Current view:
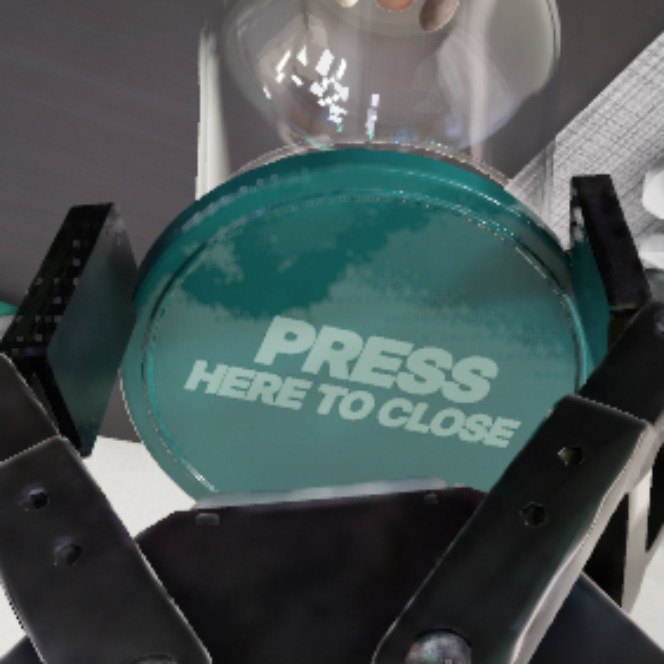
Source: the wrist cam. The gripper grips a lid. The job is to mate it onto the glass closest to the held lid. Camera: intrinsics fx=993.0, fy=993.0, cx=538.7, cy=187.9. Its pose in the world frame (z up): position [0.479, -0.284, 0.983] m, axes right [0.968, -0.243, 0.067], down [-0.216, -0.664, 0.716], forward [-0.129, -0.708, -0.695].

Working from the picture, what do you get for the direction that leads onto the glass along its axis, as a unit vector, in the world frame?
[0.00, 0.00, -1.00]
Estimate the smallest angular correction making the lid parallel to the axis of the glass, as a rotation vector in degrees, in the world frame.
[18, -7, 0]
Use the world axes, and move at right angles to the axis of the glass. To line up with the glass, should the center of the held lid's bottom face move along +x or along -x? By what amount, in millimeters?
+x, 0.3 mm
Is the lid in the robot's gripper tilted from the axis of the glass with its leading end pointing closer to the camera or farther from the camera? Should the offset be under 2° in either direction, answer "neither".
Farther
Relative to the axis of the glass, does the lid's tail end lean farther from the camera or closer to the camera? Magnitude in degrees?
Closer, 19°
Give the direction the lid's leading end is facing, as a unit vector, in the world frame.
[-0.13, -0.30, -0.94]
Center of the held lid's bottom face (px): (366, 360)
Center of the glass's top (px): (375, 264)
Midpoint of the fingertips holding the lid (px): (357, 204)
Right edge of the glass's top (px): (548, 272)
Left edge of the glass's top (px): (192, 255)
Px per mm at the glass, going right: 4.9
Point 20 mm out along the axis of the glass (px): (370, 344)
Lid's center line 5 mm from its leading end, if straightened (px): (365, 382)
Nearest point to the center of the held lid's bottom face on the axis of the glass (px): (369, 361)
